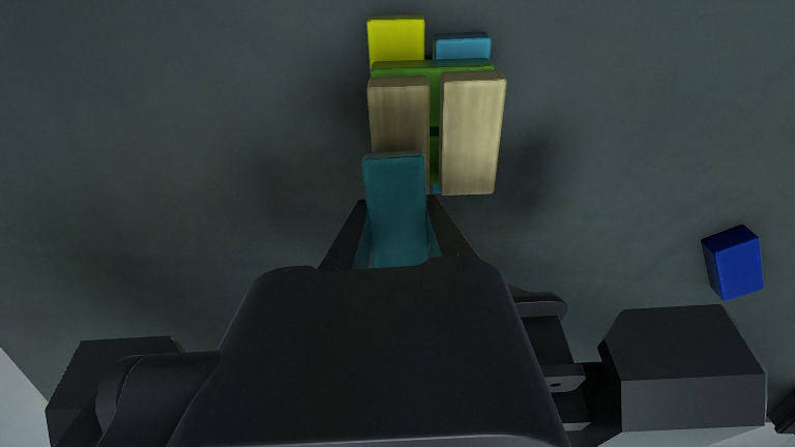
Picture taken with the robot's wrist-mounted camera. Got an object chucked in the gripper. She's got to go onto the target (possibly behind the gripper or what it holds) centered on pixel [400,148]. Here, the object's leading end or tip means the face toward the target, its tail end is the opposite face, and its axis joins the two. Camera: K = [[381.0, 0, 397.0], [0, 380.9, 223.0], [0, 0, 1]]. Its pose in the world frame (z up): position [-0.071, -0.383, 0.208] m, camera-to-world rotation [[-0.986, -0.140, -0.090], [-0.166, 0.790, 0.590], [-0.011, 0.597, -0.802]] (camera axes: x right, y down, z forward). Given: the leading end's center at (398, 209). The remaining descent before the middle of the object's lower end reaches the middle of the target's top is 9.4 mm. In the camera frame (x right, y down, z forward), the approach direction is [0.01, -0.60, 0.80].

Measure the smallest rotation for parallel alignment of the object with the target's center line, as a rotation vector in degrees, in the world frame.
[-15, -3, 0]
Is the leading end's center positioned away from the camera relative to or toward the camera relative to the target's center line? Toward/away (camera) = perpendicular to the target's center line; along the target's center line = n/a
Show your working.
Leading end at (398, 209), target at (400, 148)
Gap along the axis ≈ 9.4 mm
Pushed straight on, it lands at (398, 198)
Its miss has a component of 49.8 px away from the camera
Scale that way ≈ 1.84 px/mm
Offset = 49.8 / 1.84 = 27.1 mm
=> away
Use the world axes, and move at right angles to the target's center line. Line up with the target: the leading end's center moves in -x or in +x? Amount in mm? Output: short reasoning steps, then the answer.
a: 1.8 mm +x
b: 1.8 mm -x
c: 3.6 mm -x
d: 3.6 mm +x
Move right ≈ 0.7 mm, along [-0.99, -0.16, 0.00]
Move away from the camera ≈ -27.0 mm, along [-0.16, 0.99, 0.00]
x: 0.7 × -0.99 + -27.0 × -0.16 = 3.6 mm
=> d
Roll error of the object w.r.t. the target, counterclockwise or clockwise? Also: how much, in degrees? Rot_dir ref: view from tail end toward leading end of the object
2° counterclockwise
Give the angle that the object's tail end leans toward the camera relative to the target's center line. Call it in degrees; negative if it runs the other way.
16
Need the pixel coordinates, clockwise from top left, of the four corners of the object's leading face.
(364, 153), (422, 148), (428, 259), (376, 262)
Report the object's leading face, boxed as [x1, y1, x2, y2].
[364, 148, 428, 262]
